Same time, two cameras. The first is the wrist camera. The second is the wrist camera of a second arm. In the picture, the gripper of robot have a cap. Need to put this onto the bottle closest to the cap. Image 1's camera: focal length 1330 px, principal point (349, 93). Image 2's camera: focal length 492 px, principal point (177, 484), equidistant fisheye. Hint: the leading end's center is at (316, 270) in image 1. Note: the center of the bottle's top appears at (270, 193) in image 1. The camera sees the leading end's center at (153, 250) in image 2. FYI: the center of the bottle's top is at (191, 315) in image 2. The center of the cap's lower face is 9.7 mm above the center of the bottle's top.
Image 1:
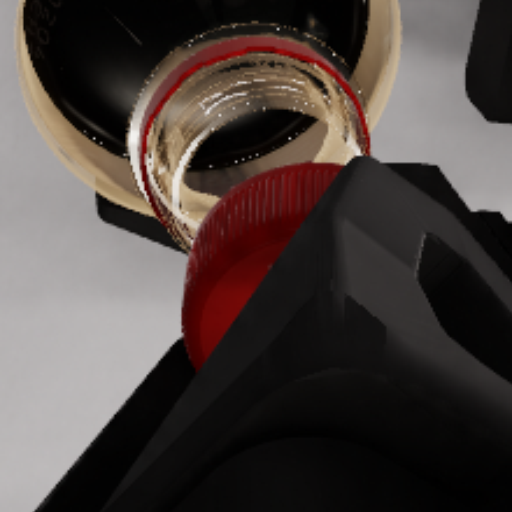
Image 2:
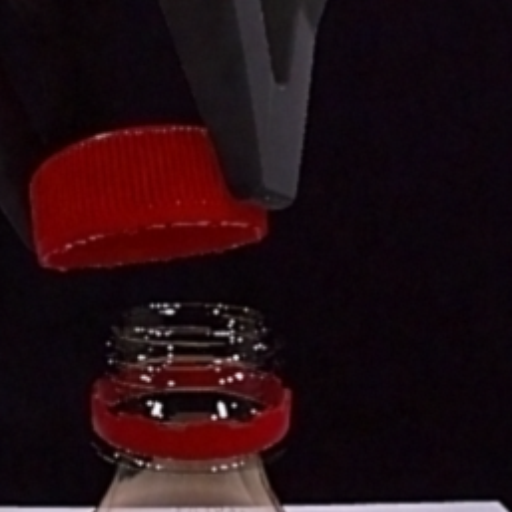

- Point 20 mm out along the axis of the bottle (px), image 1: (300, 270)
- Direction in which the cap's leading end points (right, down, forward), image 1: [-0.02, -0.44, 0.90]
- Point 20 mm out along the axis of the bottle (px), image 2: (192, 177)
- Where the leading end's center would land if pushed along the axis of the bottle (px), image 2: (154, 321)
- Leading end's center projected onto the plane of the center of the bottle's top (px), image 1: (301, 234)
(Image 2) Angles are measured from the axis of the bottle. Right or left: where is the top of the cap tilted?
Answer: left
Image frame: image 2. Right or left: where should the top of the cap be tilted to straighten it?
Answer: right
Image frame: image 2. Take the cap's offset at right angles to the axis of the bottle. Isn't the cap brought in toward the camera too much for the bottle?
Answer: Yes
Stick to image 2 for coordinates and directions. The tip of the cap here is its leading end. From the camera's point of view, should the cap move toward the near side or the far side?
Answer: Toward the far side.
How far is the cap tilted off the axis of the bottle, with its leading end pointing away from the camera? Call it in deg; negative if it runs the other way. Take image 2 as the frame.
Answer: -10
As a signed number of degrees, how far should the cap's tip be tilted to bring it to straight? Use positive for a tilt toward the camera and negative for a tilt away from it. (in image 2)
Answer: -10°
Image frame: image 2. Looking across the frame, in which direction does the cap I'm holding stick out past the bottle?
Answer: To the left.
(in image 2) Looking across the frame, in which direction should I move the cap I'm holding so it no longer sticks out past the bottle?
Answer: To the right.
